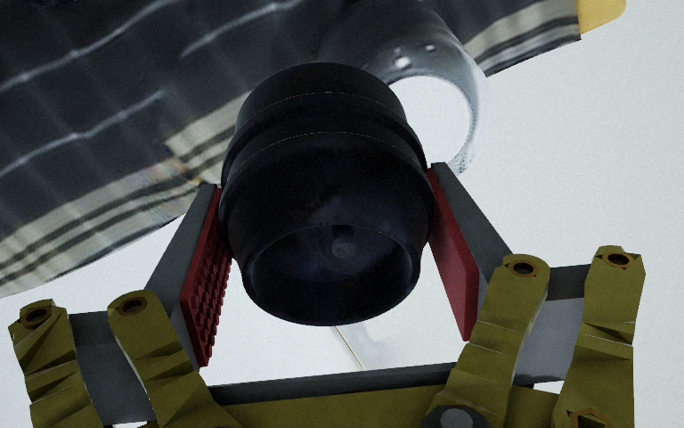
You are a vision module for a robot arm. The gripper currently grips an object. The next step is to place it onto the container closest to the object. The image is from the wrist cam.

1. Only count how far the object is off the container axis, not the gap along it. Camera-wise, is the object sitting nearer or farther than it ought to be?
nearer

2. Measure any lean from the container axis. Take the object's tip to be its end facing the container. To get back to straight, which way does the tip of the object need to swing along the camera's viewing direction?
Away from the camera

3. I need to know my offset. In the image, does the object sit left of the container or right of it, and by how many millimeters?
Left of it, 37 mm
